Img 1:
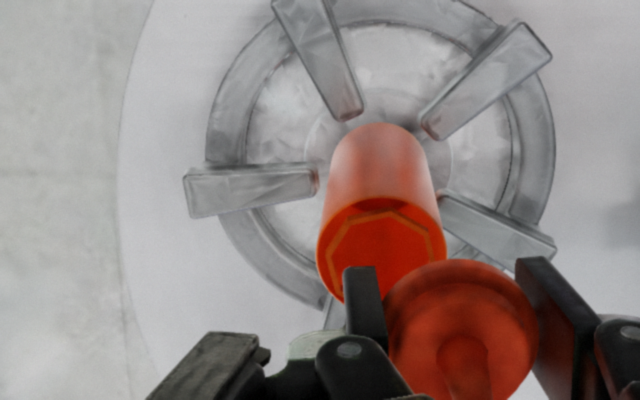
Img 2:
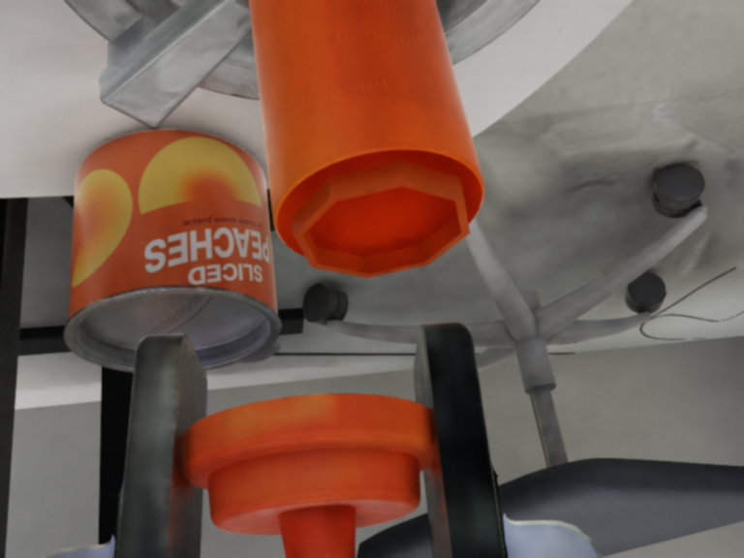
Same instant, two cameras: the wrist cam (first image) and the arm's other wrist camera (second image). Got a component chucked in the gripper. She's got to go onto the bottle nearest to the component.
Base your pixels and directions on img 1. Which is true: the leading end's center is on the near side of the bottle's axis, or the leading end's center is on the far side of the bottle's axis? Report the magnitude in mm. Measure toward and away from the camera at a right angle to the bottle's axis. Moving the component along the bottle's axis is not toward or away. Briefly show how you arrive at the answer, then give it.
Img 1: leading end at (453, 331), bottle at (381, 264)
Img 2: leading end at (312, 429), bottle at (383, 234)
Let g be the gap along the axis, d the offset away from img 1's camera, and s the offset to the right in img 1
s ≈ 14.4 mm
In img 1 it looks 15.8 mm out along the axis: 0.41 g + 0.91 d - 0.08 s = 15.8
In img 2 it looks 25.3 mm out along the axis: 0.86 g - 0.51 d + 0.01 s = 25.3
Solving: g = 31.8 mm, d = 4.3 mm
Answer: 4.3 mm to the far side
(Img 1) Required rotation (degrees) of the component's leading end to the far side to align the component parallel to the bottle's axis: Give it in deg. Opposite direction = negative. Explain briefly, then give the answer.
Leading end at (453, 331)
20 mm back along its center line: (471, 379)
If it were straight, that would be at (465, 383)
The difference has a component of 3.5 px to the near side
At about 4.42 px/mm, that's 3.5 / 4.42 = 0.8 mm
Its rear end leans asin(0.8 / 20) = 2° that way, so its leading end points to the far side
Answer: -2
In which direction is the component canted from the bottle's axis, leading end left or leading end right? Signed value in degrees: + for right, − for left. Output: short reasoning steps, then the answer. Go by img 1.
Leading end at (453, 331)
20 mm back along its center line: (471, 379)
If it were straight, that would be at (465, 383)
The difference has a component of 6.7 px right
At about 5.21 px/mm, that's 6.7 / 5.21 = 1.3 mm
Its rear end leans asin(1.3 / 20) = 4° that way, so its leading end points left
Answer: -4
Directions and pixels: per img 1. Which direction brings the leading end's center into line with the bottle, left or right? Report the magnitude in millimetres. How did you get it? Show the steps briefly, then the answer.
Leading end at (453, 331), bottle at (381, 264)
Gap along the axis ≈ 31.7 mm
Pushed straight on, it lands at (438, 271)
Its miss has a component of 55.2 px right
Scale that way ≈ 3.84 px/mm
Offset = 55.2 / 3.84 = 14.4 mm
Answer: 14.4 mm left
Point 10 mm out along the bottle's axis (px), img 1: (382, 280)
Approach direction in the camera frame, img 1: [0.05, -0.33, 0.94]
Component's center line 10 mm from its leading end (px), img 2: (315, 502)
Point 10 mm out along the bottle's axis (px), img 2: (392, 288)
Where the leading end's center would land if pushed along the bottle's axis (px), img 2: (292, 236)
